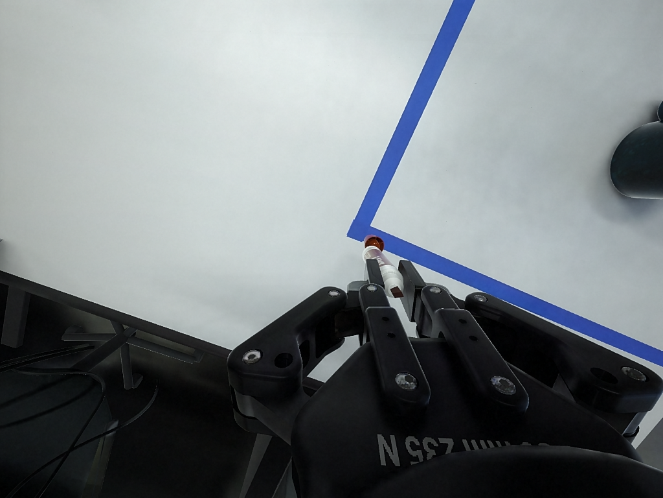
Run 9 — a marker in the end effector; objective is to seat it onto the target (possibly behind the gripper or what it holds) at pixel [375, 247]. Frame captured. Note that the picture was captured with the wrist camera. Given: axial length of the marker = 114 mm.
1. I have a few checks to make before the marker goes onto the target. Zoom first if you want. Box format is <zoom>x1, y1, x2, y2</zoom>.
<zoom>320, 190, 420, 290</zoom>
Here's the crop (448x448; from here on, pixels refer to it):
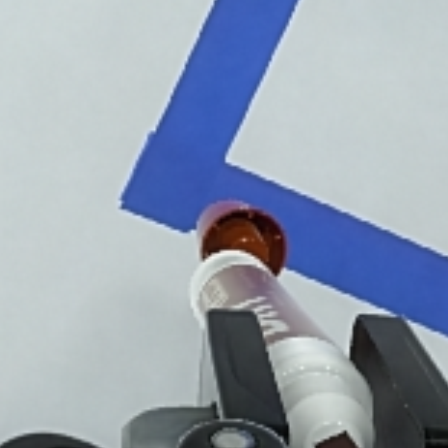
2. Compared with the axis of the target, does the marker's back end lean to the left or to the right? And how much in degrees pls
left, 3 deg
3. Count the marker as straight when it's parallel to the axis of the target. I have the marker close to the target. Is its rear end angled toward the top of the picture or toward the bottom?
Top
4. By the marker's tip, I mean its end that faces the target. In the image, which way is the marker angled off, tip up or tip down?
Tip down
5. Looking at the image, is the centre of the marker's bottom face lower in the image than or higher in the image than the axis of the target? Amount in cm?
lower, 0.69 cm
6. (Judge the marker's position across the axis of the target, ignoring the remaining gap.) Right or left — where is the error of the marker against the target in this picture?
Left
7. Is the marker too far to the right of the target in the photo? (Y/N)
N
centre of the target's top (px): x=248, y=256
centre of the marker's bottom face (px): x=230, y=291
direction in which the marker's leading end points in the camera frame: [0.03, -0.16, 0.99]
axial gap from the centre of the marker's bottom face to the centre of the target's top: 0.30 cm
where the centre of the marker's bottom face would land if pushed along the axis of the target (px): x=228, y=288
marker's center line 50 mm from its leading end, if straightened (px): x=279, y=367
